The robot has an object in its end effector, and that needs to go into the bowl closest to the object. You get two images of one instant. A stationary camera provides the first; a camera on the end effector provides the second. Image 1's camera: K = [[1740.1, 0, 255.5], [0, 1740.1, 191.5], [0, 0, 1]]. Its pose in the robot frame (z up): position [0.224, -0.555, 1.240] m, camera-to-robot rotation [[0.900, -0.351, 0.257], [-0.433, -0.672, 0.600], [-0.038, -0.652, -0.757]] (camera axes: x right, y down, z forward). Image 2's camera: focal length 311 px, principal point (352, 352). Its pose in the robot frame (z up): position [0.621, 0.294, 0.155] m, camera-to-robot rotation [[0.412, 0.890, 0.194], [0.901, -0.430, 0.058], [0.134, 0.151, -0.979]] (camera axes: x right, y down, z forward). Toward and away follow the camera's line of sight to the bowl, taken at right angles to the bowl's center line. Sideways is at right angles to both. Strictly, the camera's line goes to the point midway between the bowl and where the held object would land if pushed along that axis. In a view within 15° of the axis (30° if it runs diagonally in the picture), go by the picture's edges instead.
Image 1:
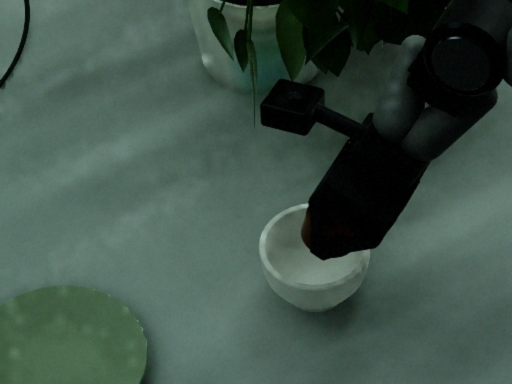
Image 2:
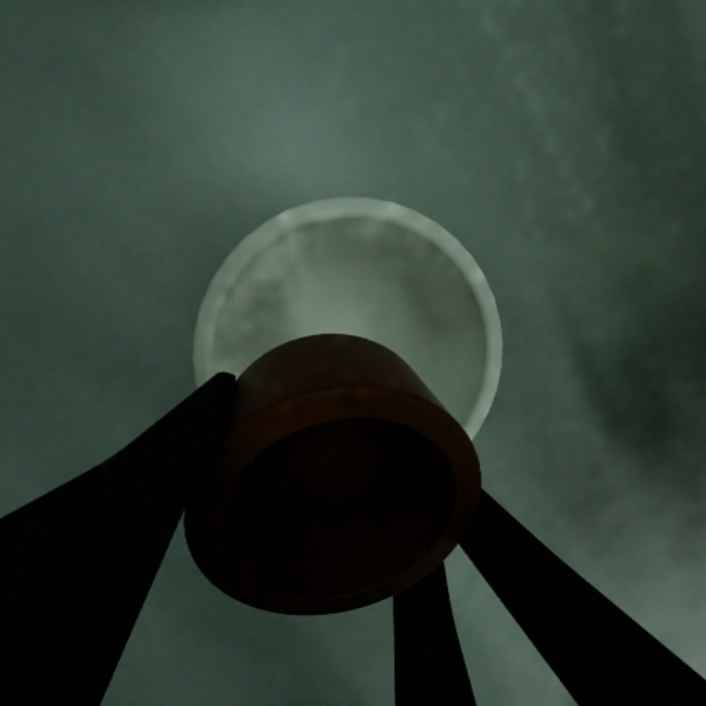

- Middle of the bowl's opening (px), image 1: (314, 244)
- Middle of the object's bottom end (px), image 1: (327, 237)
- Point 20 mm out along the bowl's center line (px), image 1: (314, 230)
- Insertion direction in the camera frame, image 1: [0.04, 0.65, 0.76]
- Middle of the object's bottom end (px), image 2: (328, 427)
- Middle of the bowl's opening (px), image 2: (358, 363)
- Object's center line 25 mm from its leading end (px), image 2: (344, 515)
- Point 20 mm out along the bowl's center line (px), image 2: (370, 378)
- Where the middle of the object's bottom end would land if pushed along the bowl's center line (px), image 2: (324, 399)
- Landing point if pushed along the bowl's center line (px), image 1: (328, 253)
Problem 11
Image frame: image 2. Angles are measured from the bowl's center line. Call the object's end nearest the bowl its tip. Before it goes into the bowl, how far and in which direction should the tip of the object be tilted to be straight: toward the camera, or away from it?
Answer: 13° away from the camera
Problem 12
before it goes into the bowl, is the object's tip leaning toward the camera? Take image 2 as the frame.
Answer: yes
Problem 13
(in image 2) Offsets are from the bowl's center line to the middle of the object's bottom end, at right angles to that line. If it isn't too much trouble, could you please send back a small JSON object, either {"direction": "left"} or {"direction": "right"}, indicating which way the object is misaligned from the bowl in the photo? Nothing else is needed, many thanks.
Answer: {"direction": "left"}
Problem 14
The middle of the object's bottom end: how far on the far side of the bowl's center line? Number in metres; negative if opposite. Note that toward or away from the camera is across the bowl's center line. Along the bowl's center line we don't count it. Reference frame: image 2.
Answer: 0.0066
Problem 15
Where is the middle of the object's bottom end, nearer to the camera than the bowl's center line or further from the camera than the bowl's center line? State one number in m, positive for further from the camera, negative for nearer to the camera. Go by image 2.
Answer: 0.0066
